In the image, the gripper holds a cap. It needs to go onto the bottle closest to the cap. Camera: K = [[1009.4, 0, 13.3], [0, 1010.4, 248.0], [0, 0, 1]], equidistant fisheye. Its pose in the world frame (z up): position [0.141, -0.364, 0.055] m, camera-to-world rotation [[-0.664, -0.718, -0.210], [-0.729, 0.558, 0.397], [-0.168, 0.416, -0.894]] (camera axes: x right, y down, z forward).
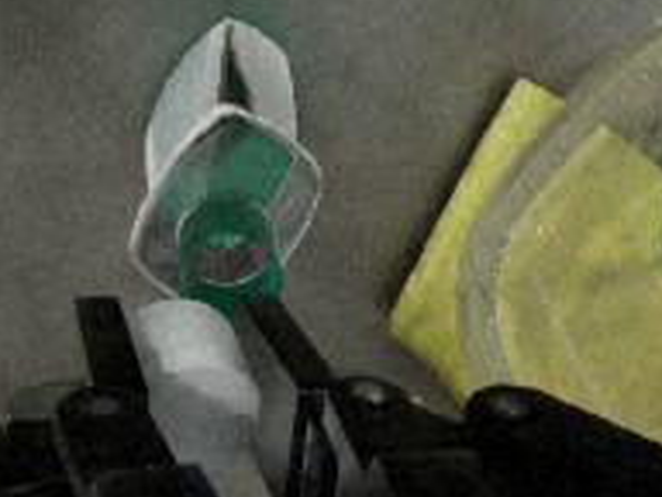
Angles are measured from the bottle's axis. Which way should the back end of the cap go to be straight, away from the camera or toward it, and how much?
Toward the camera, 4.2 degrees.
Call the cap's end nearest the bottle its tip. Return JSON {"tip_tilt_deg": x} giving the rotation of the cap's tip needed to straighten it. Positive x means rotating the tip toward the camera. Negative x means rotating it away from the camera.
{"tip_tilt_deg": -4.2}
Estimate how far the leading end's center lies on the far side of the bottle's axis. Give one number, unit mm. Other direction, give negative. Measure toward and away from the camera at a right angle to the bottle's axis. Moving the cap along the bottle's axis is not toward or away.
3.0
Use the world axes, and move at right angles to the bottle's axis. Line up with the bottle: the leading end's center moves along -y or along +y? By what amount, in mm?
-y, 9.9 mm
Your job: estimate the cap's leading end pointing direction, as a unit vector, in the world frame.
[0.19, 0.13, -0.97]
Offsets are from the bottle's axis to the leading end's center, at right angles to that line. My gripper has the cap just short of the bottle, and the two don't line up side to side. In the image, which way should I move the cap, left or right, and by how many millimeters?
Right, 10.2 mm
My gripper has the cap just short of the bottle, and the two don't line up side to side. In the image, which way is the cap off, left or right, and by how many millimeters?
Left, 10.2 mm
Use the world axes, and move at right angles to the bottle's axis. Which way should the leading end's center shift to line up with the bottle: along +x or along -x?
-x
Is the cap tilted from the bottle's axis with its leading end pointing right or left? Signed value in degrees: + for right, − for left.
-12.7
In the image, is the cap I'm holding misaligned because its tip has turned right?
No
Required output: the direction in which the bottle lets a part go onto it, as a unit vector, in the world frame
[0.00, 0.00, -1.00]
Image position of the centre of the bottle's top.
(228, 280)
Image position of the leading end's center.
(170, 356)
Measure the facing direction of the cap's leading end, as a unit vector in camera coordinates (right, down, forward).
[-0.06, -0.47, 0.88]
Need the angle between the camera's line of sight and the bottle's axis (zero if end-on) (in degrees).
26.4 degrees
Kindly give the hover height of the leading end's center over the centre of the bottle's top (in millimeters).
23.1 mm
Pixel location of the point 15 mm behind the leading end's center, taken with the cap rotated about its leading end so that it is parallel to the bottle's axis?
(167, 405)
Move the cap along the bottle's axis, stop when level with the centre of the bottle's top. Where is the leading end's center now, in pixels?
(174, 294)
